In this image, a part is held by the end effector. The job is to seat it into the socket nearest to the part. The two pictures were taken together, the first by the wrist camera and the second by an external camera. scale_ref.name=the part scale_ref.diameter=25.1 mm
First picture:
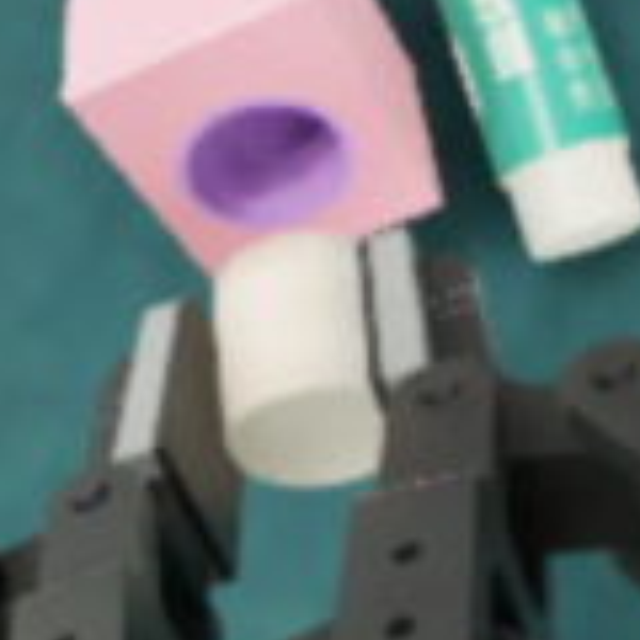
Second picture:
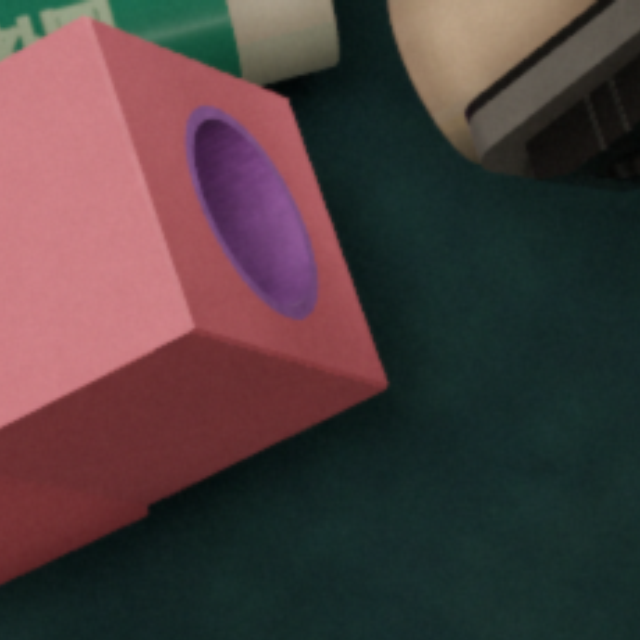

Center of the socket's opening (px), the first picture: [266, 165]
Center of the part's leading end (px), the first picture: [301, 289]
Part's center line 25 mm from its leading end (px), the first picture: [319, 434]
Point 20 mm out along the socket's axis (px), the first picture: [276, 256]
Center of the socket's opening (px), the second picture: [252, 212]
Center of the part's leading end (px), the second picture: [440, 70]
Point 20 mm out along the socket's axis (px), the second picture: [387, 142]
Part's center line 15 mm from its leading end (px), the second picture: [548, 17]
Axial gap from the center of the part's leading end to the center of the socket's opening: 30.4 mm
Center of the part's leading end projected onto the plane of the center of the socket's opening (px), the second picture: [233, 178]
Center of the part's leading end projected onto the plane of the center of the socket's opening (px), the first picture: [283, 146]
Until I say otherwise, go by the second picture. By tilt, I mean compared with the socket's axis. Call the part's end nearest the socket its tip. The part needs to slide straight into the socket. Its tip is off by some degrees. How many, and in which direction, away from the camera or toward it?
2 degrees, toward the camera.
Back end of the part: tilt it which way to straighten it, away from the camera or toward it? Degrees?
Toward the camera, 2°
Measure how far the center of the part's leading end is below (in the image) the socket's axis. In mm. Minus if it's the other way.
-4.7
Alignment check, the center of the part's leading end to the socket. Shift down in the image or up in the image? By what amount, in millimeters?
Down, 4.7 mm
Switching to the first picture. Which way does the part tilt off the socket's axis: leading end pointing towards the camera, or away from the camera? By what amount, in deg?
Towards, 2°
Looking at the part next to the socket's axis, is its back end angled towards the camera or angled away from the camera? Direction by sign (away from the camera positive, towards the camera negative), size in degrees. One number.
2
